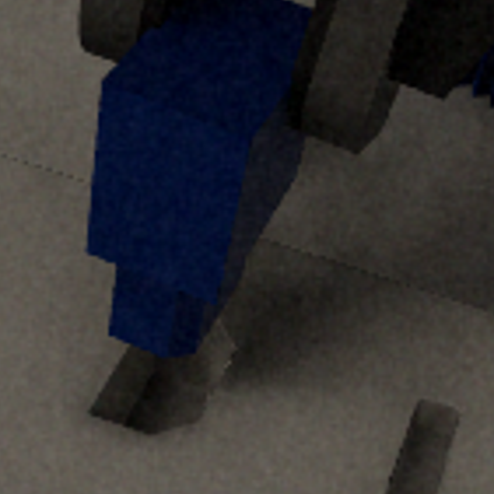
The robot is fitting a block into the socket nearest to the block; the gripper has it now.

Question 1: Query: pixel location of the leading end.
(181, 299)
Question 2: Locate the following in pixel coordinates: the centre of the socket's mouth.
(170, 367)
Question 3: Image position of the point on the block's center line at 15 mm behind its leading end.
(205, 167)
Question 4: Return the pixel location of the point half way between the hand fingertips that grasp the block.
(268, 3)
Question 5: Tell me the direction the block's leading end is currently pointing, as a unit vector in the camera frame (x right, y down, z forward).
[-0.20, 0.60, 0.78]
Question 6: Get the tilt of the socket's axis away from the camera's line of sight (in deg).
45
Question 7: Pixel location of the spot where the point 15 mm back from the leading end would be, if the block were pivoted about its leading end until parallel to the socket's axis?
(193, 166)
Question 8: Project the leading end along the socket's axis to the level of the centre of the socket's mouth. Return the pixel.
(175, 364)
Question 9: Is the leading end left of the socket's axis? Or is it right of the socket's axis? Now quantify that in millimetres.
0.5 mm right
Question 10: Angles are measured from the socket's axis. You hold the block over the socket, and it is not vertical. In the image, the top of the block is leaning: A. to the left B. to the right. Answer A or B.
B
